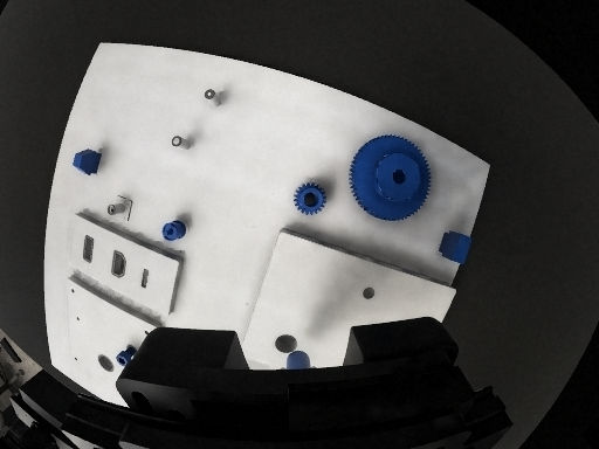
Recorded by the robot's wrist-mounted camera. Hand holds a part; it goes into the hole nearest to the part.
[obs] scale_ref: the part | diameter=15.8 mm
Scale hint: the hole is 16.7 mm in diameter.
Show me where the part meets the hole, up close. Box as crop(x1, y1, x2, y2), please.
crop(220, 300, 340, 420)
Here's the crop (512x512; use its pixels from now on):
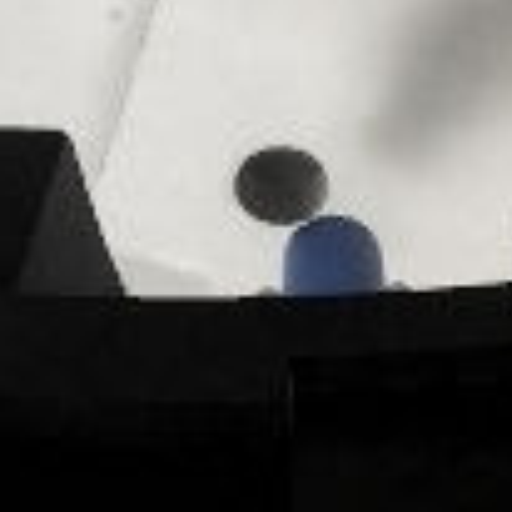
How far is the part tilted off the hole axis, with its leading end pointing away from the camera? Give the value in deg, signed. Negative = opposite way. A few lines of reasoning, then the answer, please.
If it were straight, the part would be seen about 36° from end-on
It's seen about 22° from end-on
Its back end leans 36 - 22 = 14° toward the camera, so its leading end points away from the camera
Answer: 14
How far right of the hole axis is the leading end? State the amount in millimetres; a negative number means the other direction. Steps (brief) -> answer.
Leading end at [332, 258], hole at [281, 187]
Gap along the axis ≈ 22.2 mm
Pushed straight in, it lands at [330, 187]
Its miss has a component of 48.4 px right
Scale that way ≈ 5.61 px/mm
Offset = 48.4 / 5.61 = 8.6 mm
Answer: 8.6
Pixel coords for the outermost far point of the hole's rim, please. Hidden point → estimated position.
[282, 225]
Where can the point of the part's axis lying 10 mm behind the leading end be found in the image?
[333, 282]
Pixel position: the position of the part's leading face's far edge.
[332, 301]
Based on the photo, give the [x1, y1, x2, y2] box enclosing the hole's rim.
[234, 147, 329, 225]
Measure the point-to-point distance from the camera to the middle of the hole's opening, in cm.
21.0 cm
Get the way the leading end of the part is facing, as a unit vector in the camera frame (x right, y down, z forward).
[-0.02, 0.12, 0.99]
